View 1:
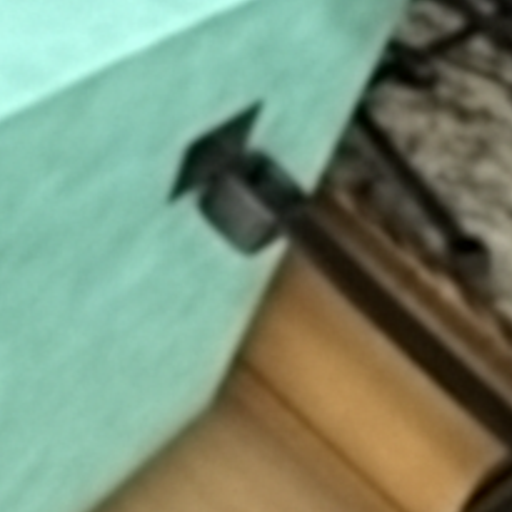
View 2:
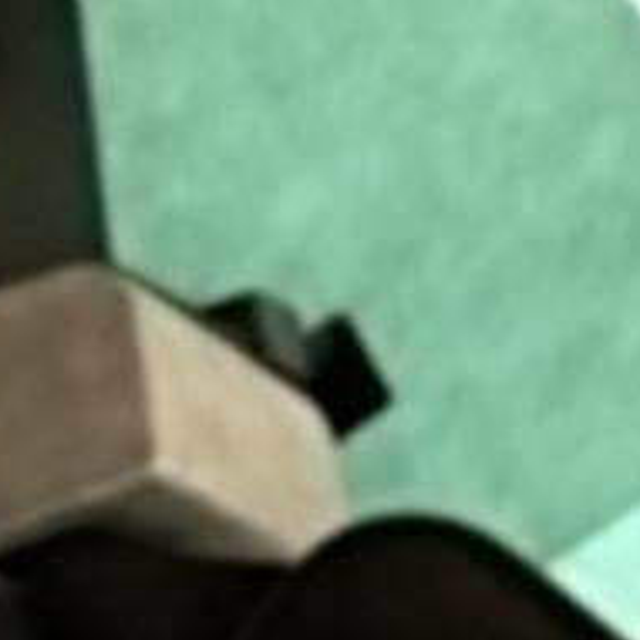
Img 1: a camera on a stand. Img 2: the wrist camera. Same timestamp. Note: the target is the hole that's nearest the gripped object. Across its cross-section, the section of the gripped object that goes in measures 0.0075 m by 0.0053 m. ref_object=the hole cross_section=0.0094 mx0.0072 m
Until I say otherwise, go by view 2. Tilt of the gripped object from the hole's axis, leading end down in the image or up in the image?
Down

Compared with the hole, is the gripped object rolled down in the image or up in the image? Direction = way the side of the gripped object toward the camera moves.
Down

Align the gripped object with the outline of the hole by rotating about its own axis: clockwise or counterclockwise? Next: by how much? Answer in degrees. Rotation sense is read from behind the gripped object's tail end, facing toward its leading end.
Counterclockwise, 16°

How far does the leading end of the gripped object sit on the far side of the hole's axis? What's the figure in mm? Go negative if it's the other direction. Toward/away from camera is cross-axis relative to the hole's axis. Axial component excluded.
3

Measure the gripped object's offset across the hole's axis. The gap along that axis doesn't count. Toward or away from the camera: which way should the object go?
Toward the camera
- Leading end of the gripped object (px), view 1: (224, 173)
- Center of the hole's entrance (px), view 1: (216, 151)
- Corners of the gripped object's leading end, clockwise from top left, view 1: (214, 162), (260, 144), (233, 184), (187, 205)
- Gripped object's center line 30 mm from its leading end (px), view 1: (481, 413)
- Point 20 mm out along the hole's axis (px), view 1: (399, 304)
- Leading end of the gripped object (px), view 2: (268, 366)
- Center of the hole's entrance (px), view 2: (312, 395)
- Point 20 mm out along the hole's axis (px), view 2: (173, 336)
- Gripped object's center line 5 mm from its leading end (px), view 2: (234, 348)
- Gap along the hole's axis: 1 mm
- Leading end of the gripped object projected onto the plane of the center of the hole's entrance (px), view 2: (273, 368)
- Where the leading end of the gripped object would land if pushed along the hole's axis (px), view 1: (218, 168)

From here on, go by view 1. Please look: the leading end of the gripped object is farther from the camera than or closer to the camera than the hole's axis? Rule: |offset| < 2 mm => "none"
Farther

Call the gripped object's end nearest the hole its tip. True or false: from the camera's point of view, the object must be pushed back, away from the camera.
False
